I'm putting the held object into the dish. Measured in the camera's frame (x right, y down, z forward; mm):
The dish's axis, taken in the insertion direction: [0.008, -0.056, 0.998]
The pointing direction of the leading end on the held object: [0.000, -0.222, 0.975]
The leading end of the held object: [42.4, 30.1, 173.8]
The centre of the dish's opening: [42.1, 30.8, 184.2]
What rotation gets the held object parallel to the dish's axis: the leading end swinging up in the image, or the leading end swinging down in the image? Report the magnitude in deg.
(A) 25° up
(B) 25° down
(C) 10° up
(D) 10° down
D
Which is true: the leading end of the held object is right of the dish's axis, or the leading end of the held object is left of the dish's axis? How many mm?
Right, 0.3 mm
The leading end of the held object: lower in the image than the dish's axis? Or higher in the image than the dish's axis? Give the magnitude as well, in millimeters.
Higher, 1.3 mm
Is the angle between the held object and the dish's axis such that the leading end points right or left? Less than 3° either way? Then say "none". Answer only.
none
